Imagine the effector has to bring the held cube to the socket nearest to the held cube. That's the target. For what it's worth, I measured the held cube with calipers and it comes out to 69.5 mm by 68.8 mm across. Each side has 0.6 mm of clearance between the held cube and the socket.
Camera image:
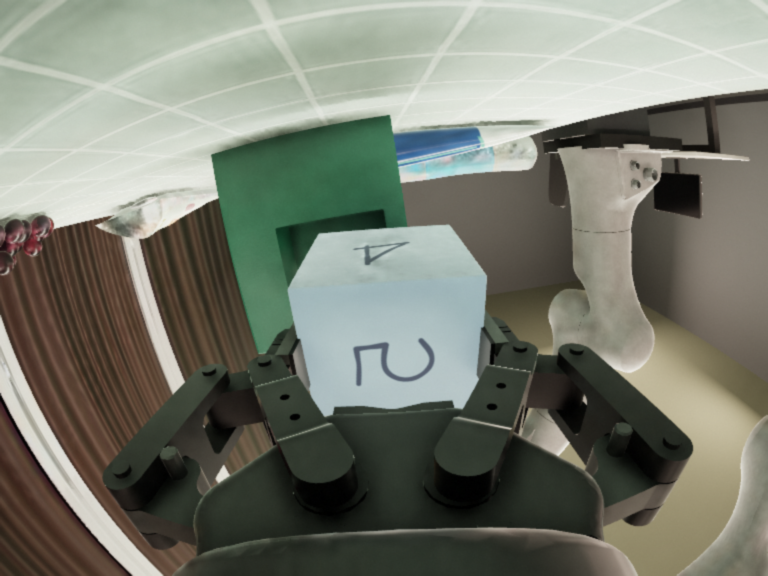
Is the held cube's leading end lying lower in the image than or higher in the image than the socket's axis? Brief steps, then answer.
Leading end at (388, 288), socket at (337, 271)
Gap along the axis ≈ 32.7 mm
Pushed straight in, it lands at (386, 273)
Its miss has a component of 2.0 px down in the image
Scale that way ≈ 1.5 px/mm
Offset = 2.0 / 1.5 = 1.3 mm
Answer: Lower

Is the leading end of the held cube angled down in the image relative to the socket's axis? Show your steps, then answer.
Leading end at (388, 288)
50 mm back along its center line: (391, 336)
If it were straight, that would be at (390, 322)
The difference has a component of 13.8 px down in the image
At about 2.14 px/mm, that's 13.8 / 2.14 = 6.4 mm
Its tail end leans asin(6.4 / 50) = 7° that way, so its leading end points up in the image
Answer: No

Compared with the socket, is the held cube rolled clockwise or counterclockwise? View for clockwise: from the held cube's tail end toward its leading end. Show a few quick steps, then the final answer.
Across its leading end, its midline runs from (326, 292) to (449, 283)
Matched to the socket, that would run from (327, 296) to (449, 279)
So it's rolled about 5° clockwise
Answer: Clockwise

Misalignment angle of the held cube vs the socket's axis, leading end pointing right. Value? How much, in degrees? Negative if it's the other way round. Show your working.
Leading end at (388, 288)
50 mm back along its center line: (391, 336)
If it were straight, that would be at (390, 322)
The difference has a component of 0.3 px right
At about 2.34 px/mm, that's 0.3 / 2.34 = 0.1 mm
Its tail end leans asin(0.1 / 50) = 0° that way
Answer: 0
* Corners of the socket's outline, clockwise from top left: (275, 228), (383, 208), (399, 313), (298, 327)
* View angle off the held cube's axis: 25 deg
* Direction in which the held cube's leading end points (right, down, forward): [-0.01, -0.41, 0.91]
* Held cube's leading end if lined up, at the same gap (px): (331, 286)
